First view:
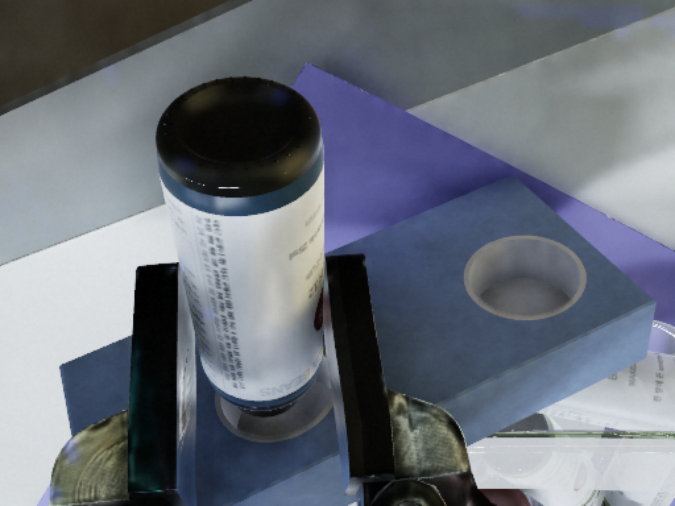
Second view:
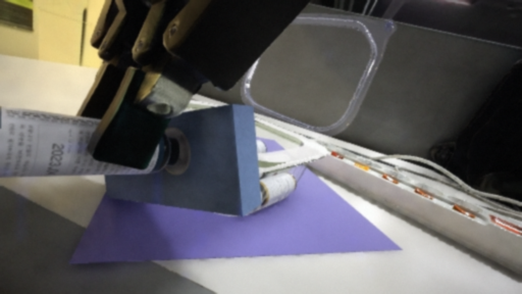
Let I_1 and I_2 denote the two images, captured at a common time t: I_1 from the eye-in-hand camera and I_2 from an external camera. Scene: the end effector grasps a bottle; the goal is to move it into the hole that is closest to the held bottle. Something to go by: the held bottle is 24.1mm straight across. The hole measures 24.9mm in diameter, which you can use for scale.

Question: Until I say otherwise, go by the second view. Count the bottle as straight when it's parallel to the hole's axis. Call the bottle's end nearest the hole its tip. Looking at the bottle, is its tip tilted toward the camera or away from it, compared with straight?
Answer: toward

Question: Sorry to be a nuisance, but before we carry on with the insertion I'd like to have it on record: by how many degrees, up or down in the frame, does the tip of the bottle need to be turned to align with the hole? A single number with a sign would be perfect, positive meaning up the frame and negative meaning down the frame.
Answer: +11°

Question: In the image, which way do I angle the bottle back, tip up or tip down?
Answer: Tip up

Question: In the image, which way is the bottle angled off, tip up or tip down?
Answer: Tip down

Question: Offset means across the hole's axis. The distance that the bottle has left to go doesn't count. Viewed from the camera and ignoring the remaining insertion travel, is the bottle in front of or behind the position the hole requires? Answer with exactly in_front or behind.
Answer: in_front

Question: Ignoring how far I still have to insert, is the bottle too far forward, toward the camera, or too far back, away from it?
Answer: It's too far forward.

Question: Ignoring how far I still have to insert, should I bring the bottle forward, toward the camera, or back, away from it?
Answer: I should bring it back.
